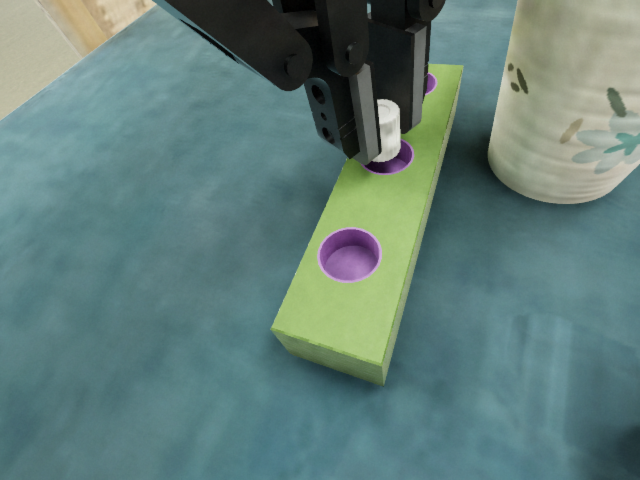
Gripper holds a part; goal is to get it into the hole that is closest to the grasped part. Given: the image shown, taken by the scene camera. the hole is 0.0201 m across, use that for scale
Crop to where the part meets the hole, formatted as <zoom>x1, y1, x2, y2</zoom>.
<zoom>310, 100, 430, 220</zoom>
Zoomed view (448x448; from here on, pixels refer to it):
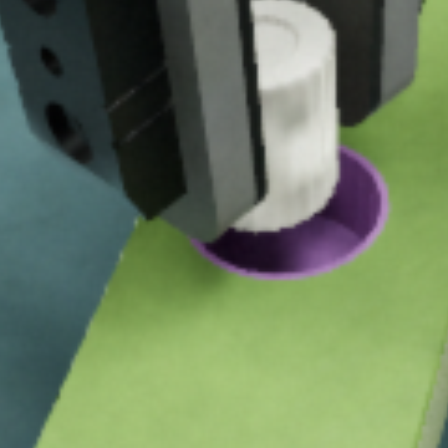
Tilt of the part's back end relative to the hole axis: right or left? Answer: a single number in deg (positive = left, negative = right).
0
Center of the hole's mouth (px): (284, 205)
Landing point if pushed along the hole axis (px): (265, 200)
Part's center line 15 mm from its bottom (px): (260, 66)
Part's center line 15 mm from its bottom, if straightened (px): (261, 64)
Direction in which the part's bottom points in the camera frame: [0.17, 0.53, 0.83]
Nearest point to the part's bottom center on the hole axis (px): (283, 186)
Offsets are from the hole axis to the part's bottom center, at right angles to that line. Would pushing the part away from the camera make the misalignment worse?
Yes
